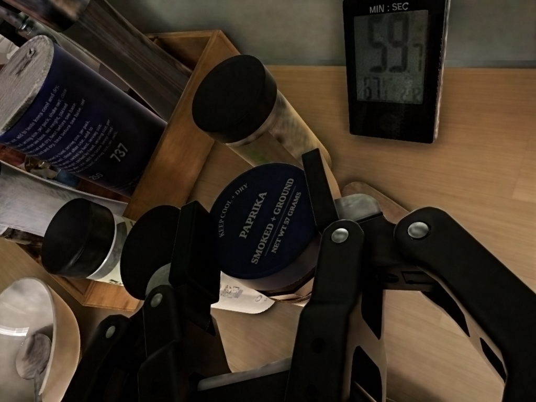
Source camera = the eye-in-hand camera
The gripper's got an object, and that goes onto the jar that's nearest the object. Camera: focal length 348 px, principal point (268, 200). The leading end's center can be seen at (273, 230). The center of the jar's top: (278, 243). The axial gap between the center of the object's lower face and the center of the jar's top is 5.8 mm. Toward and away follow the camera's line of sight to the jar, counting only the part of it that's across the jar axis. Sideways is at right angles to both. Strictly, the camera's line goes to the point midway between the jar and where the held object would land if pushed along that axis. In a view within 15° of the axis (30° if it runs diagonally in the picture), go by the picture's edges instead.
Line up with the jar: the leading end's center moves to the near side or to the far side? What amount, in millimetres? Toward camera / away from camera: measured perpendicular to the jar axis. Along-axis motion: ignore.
1 mm to the near side

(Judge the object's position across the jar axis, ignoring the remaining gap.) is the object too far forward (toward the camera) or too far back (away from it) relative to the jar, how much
too far back, 1 mm

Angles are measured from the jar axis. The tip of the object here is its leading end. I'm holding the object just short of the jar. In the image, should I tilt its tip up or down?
Up
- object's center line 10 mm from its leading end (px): (262, 219)
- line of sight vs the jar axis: 32°
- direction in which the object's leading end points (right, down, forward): [0.44, 0.48, 0.76]
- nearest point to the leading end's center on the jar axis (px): (271, 239)
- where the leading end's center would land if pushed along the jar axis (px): (279, 234)
